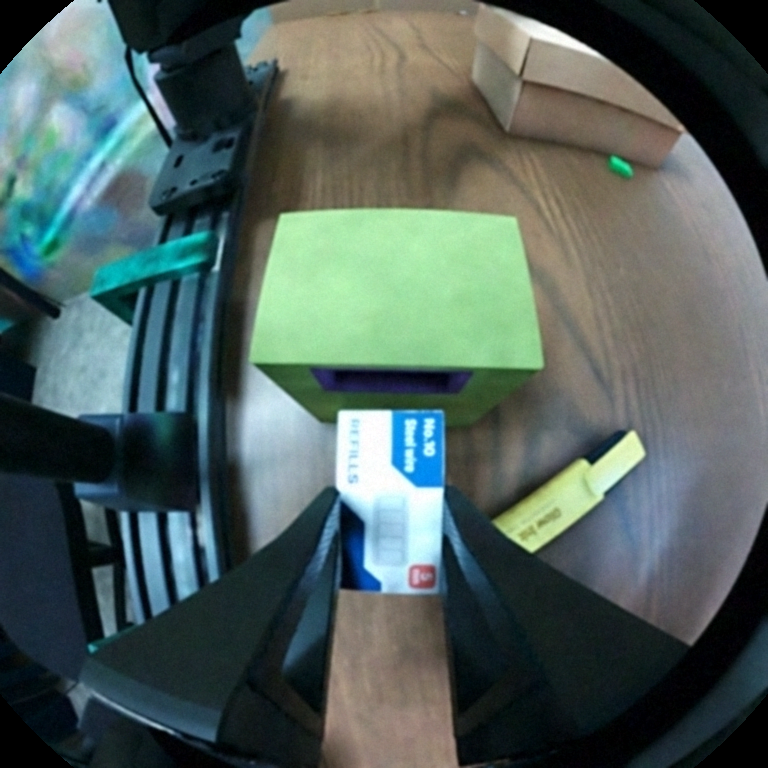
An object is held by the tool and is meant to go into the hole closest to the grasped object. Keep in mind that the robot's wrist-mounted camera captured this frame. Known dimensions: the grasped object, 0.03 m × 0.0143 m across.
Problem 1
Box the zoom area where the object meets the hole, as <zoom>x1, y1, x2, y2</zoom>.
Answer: <zoom>240, 320, 540, 620</zoom>
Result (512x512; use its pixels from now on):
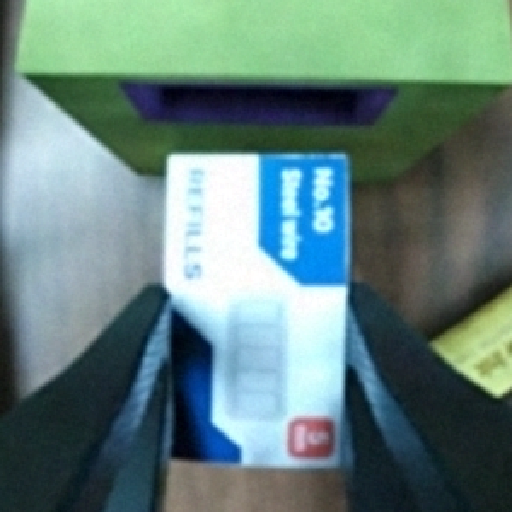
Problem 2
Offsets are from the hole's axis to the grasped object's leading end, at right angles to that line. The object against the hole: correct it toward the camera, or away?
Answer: toward the camera
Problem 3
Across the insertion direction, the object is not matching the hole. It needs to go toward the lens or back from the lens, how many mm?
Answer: Toward the lens, 12.8 mm.
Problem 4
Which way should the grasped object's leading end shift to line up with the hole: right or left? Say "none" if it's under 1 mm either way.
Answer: none
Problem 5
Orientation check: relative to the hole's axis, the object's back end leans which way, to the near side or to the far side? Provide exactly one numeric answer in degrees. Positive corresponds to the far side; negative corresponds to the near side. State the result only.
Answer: 3
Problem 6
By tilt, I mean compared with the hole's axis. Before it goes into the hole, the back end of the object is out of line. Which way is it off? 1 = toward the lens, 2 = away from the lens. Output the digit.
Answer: 2
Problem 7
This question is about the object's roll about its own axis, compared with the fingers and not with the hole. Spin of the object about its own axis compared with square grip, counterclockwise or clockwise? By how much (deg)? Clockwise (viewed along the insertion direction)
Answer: 7° counterclockwise
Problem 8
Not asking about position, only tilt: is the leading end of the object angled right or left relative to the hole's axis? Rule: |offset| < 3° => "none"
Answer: none
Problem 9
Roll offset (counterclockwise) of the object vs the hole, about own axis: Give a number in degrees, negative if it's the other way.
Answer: 5
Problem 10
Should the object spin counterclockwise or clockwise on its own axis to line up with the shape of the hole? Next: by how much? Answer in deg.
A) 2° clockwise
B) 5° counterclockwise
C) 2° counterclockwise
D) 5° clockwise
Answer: D
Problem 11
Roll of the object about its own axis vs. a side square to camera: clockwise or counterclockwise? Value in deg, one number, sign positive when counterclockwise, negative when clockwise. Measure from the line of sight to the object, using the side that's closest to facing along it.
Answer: 5
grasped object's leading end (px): (260,160)
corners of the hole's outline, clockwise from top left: (138,85), (378,89), (357,124), (160,119)
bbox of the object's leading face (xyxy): [167, 154, 347, 165]
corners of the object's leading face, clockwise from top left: (167,154), (347,154), (342,165), (185,165)
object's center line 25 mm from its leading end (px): (258,302)
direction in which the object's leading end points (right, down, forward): [0.02, -0.97, 0.23]
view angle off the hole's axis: 73°
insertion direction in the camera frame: [0.03, -0.96, 0.28]
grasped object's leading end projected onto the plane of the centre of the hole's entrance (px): (260,126)
